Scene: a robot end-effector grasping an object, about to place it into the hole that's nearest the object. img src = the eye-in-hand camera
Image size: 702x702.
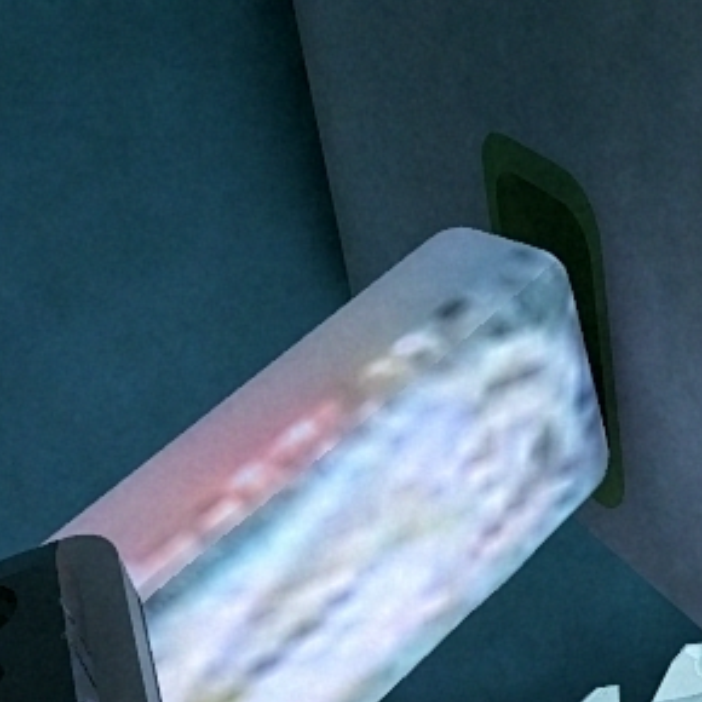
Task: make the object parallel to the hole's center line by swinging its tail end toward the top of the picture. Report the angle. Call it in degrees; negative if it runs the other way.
15.4

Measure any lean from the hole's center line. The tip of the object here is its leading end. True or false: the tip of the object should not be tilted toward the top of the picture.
True

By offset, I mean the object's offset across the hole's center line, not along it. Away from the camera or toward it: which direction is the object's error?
Toward the camera.

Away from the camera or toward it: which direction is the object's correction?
Away from the camera.

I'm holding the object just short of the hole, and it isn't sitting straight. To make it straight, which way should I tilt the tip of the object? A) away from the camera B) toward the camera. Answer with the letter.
B

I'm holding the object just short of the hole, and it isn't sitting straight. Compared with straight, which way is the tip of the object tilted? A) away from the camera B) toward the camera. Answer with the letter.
A
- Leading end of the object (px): (544, 343)
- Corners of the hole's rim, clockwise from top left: (491, 158), (587, 217), (614, 489), (525, 417)
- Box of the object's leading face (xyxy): [472, 224, 615, 454]
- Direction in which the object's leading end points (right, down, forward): [0.70, -0.61, 0.37]
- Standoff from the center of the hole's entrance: 4.5 mm
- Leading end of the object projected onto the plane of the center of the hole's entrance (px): (576, 329)
